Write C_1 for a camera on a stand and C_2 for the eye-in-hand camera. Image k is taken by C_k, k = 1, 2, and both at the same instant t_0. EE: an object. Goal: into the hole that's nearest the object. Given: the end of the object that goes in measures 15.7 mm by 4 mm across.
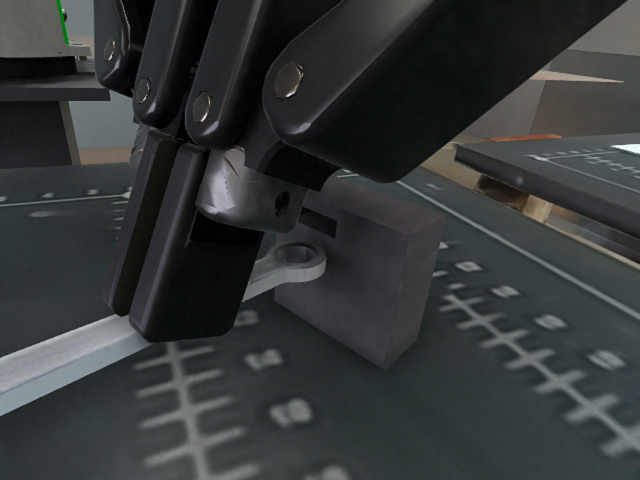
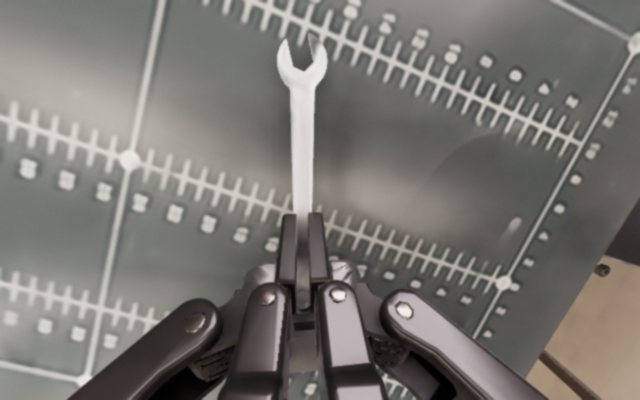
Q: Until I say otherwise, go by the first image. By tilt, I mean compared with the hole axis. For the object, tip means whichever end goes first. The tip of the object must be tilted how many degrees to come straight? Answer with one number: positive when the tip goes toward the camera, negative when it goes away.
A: -3°
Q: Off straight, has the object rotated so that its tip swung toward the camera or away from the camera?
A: Toward the camera
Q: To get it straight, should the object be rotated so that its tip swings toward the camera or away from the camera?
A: Away from the camera
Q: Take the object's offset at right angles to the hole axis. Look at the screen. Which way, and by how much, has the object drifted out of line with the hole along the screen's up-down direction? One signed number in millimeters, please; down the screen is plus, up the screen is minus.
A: +9.0 mm
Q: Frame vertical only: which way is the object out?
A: Toward the bottom
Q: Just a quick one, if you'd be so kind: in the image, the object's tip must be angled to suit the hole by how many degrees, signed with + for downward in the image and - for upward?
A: -3°
